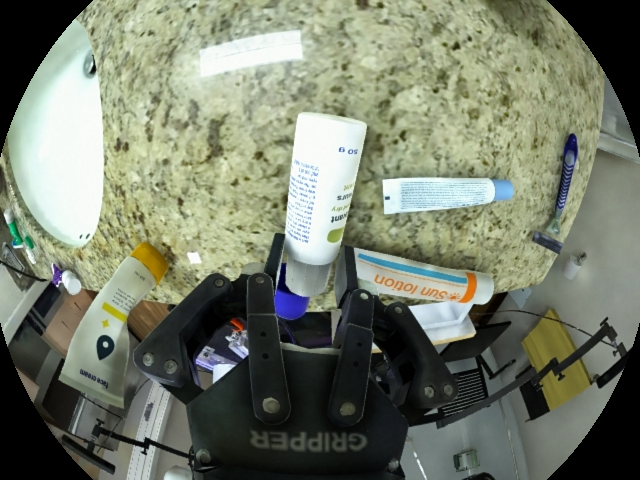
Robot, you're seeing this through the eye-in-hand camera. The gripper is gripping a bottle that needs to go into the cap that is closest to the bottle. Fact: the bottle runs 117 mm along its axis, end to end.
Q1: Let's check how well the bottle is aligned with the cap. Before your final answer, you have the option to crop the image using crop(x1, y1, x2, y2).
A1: crop(130, 110, 350, 330)
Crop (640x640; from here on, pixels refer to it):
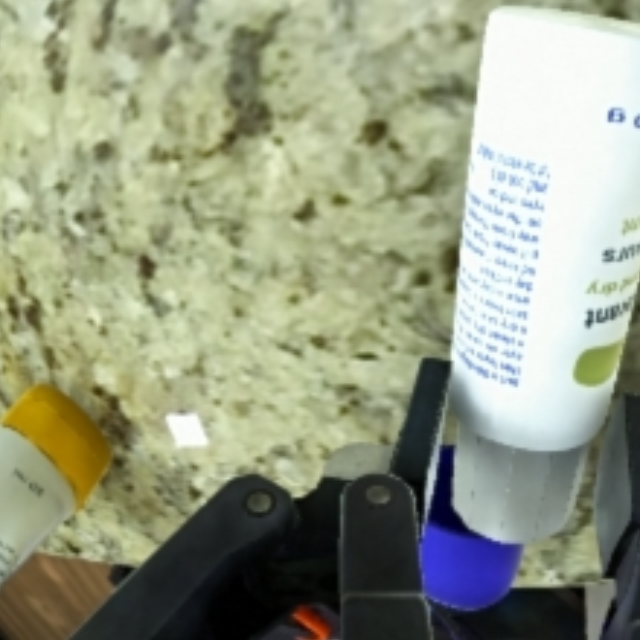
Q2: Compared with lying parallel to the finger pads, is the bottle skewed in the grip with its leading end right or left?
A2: Right
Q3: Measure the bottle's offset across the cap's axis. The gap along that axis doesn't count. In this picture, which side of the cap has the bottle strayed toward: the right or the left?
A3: It has strayed toward the right.
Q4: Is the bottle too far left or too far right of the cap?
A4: right
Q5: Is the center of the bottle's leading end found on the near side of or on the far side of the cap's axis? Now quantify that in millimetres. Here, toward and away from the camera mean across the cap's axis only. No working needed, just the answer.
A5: Near side, 8.4 mm
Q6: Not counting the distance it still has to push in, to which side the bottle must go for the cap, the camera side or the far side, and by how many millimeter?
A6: To the far side, 8.4 mm.
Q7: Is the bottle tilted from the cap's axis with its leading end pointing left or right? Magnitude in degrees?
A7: Right, 1°
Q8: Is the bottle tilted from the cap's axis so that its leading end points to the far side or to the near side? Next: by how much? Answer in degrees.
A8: Far side, 1°
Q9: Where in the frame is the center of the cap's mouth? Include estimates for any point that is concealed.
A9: [471, 487]
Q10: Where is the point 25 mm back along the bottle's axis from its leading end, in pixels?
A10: [524, 425]
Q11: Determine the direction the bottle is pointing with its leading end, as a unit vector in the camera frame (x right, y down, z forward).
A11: [-0.15, 0.80, 0.58]
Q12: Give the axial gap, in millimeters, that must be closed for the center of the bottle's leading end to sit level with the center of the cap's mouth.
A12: 7.2 mm
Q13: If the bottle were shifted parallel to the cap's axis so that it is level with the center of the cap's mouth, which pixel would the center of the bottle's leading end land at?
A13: [509, 515]
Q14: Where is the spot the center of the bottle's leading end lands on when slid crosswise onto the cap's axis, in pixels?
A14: [473, 469]
